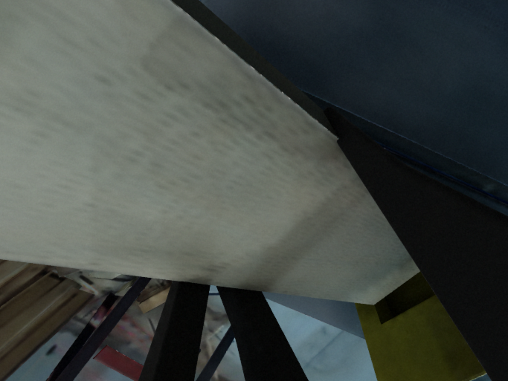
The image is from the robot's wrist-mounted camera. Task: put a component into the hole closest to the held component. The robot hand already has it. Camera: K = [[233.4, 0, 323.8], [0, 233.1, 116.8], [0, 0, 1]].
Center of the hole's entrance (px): (419, 278)
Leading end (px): (407, 258)
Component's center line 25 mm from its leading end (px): (387, 250)
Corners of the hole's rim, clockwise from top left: (368, 286), (458, 232), (484, 267), (381, 324)
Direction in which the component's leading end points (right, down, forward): [0.62, 0.53, 0.58]
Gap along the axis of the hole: 5 mm
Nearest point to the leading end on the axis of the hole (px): (416, 276)
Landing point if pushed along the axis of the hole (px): (411, 260)
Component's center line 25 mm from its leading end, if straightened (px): (387, 249)
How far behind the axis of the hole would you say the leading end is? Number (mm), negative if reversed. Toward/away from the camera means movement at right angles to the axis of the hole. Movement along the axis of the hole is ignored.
+6
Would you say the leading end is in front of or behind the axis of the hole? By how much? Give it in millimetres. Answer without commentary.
6 mm behind
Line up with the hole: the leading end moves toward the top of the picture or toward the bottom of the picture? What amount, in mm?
7 mm down
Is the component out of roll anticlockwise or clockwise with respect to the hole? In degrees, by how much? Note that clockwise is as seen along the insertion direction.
5° anticlockwise
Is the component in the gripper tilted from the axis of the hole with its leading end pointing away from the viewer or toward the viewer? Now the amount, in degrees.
1° away
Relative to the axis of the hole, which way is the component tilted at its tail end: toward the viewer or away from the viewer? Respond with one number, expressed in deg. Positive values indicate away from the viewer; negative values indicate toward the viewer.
-1
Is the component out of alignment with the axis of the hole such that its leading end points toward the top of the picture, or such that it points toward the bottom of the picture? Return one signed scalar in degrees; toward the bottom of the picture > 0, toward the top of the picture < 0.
-1
